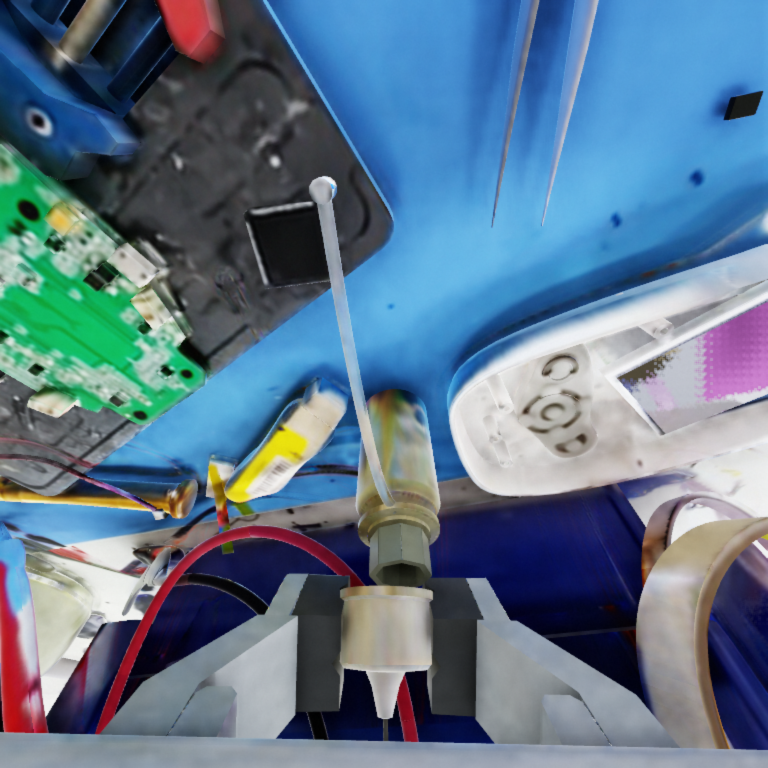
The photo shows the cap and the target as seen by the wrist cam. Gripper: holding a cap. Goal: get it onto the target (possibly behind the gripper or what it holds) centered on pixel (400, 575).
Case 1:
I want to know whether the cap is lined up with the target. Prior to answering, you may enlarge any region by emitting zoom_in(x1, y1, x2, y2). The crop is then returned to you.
zoom_in(260, 508, 520, 768)
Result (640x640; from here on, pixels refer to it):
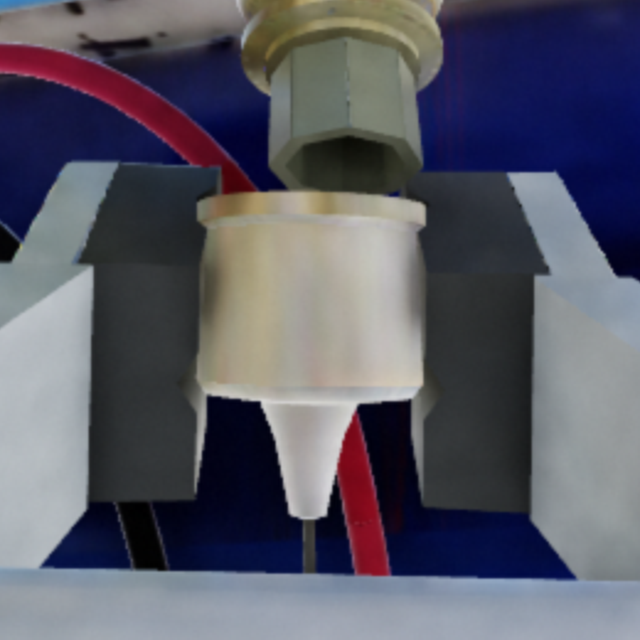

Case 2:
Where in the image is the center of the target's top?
x=345, y=166

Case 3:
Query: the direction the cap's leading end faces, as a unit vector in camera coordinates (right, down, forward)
[0.02, -0.79, 0.61]

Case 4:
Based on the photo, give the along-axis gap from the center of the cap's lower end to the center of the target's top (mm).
3.0 mm

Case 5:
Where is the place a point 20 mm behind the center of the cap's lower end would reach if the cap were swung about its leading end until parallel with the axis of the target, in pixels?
x=312, y=528

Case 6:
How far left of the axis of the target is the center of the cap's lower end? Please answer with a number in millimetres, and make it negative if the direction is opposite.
3.1

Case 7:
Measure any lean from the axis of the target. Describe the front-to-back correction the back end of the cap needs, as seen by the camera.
Leaning toward the camera

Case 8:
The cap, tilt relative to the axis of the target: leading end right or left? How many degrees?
right, 1°
